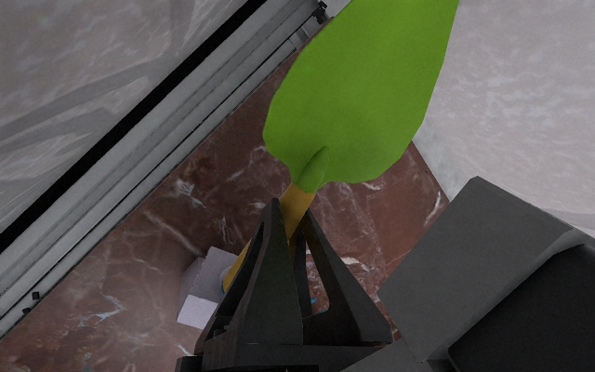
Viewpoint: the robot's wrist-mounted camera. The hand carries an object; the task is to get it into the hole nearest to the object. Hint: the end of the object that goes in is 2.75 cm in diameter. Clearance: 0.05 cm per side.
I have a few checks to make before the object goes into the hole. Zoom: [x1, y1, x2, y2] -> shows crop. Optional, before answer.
[160, 180, 340, 360]
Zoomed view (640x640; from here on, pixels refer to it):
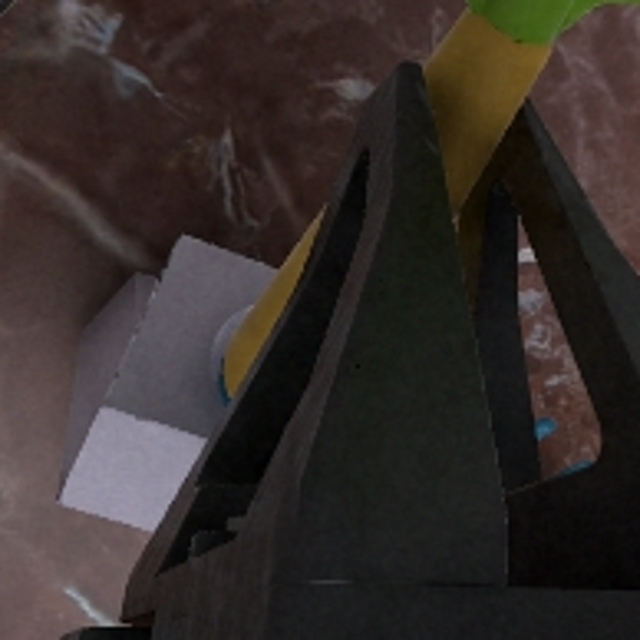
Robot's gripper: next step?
Tilt the object's rear end 6 degrees toward the bottom of the picture, pivoting on its leading end. Shift the object 8.8 mm toward the top of the picture. Then slide it straight in.
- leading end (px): (279, 385)
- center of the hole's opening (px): (275, 361)
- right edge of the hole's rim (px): (336, 376)
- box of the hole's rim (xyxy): [211, 302, 336, 427]
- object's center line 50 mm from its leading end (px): (374, 238)
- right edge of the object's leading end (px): (337, 400)
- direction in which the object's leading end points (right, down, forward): [-0.46, 0.74, 0.49]
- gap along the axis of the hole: 7.2 mm
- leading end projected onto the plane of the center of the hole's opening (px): (268, 400)
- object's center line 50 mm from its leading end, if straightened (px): (368, 259)
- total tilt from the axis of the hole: 6 degrees
